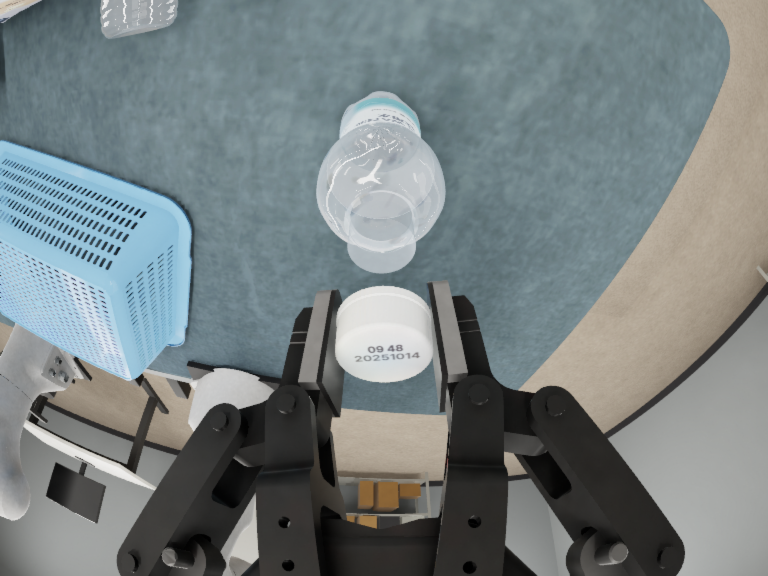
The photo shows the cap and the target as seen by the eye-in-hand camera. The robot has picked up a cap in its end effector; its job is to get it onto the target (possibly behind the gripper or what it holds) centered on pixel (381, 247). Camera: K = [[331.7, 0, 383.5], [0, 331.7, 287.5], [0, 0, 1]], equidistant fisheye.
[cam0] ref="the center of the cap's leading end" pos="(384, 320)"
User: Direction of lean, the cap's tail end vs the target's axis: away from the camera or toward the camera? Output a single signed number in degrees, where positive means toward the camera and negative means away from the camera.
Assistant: 2

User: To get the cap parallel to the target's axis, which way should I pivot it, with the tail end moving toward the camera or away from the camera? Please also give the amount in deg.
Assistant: 2° away

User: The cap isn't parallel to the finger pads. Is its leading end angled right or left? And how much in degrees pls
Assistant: 0°

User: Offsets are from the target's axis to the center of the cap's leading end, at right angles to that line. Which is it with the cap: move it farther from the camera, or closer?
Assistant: Move it closer to the camera, 9.3 mm.

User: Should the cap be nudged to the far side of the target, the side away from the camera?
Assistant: No
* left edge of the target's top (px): (347, 248)
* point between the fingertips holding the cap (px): (384, 317)
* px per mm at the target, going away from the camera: 2.2
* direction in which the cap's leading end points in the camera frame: [0.00, -0.67, 0.74]
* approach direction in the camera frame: [-0.01, -0.69, 0.72]
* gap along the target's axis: 26.6 mm
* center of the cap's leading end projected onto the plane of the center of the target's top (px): (383, 267)
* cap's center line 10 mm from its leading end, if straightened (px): (384, 345)
